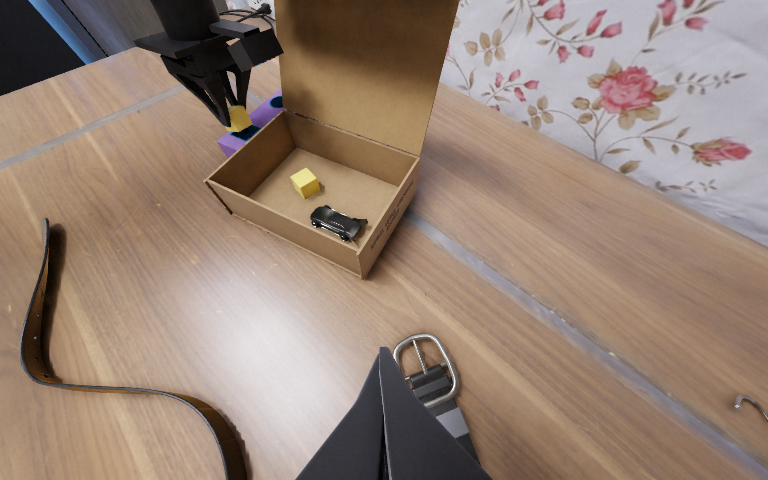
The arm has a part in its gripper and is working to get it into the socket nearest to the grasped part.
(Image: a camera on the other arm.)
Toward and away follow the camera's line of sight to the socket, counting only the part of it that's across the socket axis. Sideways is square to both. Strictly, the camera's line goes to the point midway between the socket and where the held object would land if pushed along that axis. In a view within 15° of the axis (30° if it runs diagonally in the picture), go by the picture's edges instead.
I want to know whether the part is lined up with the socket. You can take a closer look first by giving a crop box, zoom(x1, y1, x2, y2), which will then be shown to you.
zoom(200, 60, 300, 160)
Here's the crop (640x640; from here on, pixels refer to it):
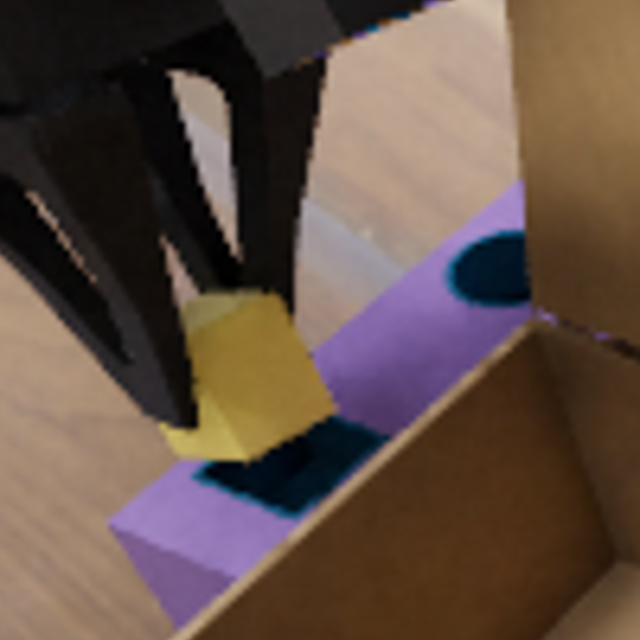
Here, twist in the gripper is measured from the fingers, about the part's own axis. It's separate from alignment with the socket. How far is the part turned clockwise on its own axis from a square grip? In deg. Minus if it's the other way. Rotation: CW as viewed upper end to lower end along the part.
0
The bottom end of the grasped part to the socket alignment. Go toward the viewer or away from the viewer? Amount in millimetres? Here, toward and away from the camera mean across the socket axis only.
Unclear from this view: somewhere between 5 mm toward and 5 mm away. I'd look again from closer, or from another side.
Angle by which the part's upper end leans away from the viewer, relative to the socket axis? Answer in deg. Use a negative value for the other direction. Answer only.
20
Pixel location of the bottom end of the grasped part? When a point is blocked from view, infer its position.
(259, 435)
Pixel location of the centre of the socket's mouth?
(290, 457)
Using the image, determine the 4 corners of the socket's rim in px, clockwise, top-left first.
(198, 475), (285, 401), (381, 439), (295, 515)
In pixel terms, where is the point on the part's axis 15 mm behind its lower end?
(221, 365)
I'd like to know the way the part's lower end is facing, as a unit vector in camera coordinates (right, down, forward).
[0.20, 0.72, 0.67]
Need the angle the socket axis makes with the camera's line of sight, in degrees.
56
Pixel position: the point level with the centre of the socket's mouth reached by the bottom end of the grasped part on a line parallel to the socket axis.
(276, 467)
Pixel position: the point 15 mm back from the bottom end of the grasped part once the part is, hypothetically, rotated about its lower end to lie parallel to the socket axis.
(227, 374)
